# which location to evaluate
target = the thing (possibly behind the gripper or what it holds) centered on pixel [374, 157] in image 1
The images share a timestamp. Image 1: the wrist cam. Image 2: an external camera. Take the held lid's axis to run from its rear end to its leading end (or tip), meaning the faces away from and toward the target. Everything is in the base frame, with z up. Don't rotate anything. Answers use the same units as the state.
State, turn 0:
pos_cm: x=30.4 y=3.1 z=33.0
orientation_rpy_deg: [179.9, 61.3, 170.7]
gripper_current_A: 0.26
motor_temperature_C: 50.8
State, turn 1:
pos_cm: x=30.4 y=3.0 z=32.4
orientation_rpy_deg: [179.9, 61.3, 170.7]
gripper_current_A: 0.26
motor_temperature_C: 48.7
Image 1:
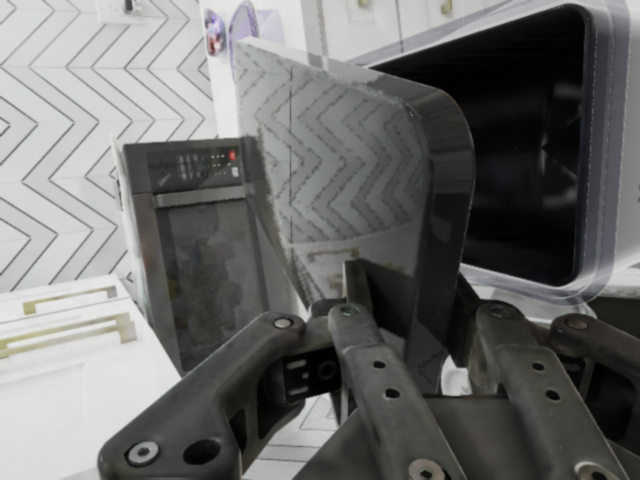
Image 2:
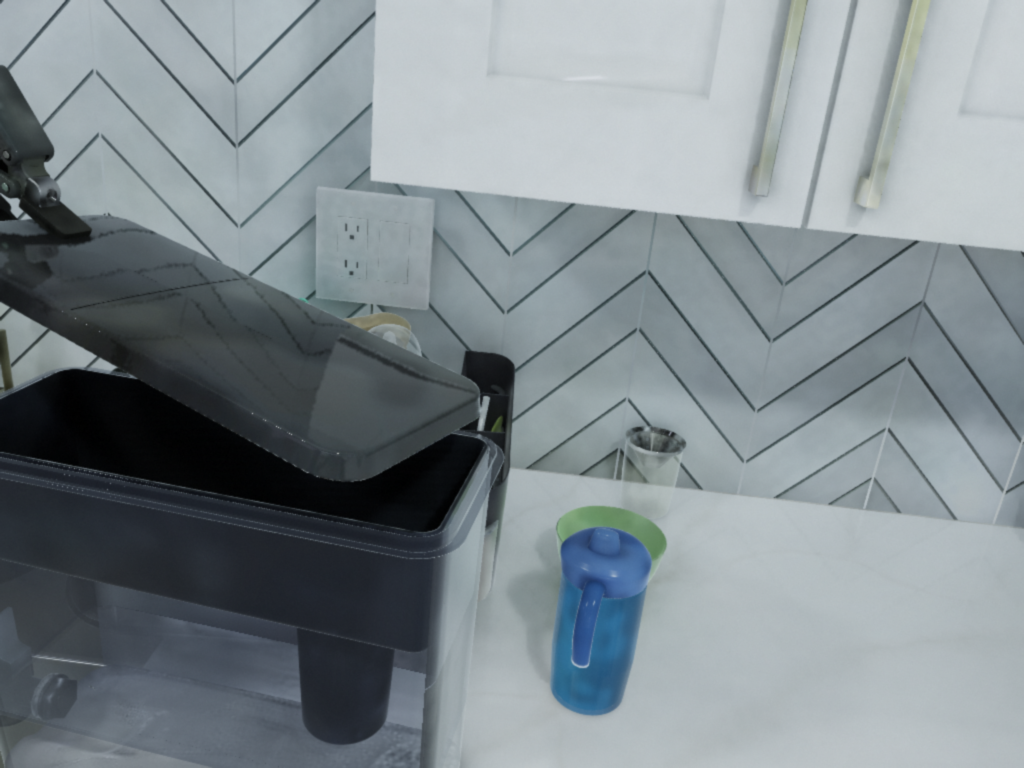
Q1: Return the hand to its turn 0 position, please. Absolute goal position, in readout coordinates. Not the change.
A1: x=30.4 y=3.1 z=33.0
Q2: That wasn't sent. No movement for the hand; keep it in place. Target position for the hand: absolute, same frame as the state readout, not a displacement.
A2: x=30.4 y=3.0 z=32.4
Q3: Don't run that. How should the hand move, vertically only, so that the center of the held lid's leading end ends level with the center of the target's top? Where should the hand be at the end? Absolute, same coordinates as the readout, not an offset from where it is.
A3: x=30.4 y=3.0 z=26.3
